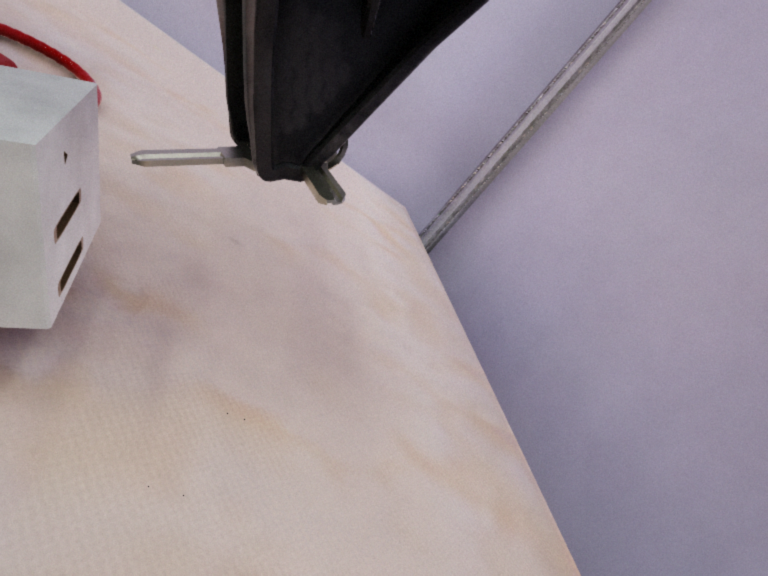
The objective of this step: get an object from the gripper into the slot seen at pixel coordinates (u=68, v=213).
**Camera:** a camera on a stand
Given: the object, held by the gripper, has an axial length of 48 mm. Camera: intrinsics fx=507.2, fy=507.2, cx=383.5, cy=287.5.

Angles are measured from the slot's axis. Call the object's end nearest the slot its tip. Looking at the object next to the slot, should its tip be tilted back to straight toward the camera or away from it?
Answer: Its tip should be tilted back away from the camera.

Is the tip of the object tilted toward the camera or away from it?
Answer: toward

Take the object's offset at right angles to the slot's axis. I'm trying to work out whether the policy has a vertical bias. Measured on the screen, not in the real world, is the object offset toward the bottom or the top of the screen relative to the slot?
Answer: Top

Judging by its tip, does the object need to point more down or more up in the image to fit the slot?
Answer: up

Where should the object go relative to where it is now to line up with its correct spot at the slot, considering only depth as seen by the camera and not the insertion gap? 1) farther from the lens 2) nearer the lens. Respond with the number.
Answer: 2

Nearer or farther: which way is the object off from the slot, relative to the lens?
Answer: Farther
